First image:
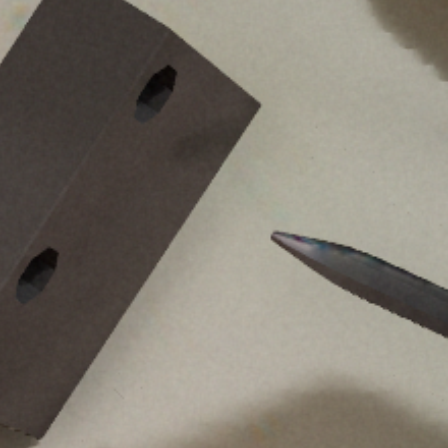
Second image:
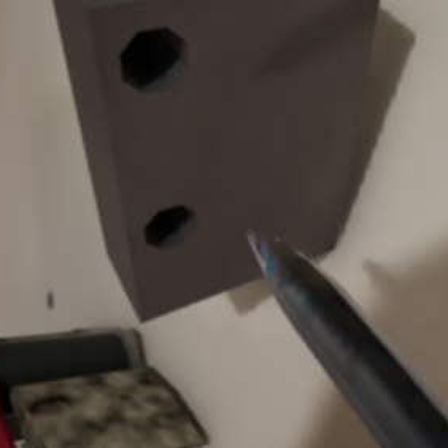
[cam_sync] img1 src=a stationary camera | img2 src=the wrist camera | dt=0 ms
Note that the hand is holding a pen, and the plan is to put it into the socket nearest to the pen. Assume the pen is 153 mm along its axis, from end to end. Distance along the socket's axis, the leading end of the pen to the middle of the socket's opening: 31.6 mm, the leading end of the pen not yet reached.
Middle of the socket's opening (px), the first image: [155, 94]
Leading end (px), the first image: [271, 234]
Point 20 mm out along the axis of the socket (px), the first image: [246, 152]
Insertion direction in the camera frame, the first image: [-0.74, -0.52, 0.42]
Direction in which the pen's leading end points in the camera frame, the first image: [-0.82, -0.39, 0.42]
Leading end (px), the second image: [251, 229]
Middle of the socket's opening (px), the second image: [155, 61]
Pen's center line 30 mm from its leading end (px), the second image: [377, 375]
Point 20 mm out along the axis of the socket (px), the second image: [208, 132]
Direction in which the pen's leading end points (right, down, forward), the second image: [-0.53, -0.55, 0.65]
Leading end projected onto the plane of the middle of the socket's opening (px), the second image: [166, 109]
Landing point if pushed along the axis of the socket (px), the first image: [127, 141]

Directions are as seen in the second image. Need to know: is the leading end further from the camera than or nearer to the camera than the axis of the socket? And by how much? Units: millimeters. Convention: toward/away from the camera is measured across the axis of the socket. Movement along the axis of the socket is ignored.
Further, 8.9 mm

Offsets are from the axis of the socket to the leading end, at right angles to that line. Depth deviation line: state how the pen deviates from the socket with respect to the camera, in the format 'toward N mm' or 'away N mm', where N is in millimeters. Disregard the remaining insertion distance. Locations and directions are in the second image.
away 8.9 mm

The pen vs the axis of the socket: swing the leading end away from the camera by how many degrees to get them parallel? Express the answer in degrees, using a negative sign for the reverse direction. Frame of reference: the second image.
-7.3

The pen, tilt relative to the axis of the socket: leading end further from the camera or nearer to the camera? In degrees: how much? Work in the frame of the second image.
Further, 7.3°

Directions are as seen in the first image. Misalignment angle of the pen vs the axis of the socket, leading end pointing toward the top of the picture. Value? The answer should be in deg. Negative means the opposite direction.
-8.4

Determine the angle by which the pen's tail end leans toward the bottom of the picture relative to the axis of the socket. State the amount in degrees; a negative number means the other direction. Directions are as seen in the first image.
-8.4

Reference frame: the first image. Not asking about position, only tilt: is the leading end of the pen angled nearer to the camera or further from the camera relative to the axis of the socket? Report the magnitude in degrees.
Nearer, 0.7°
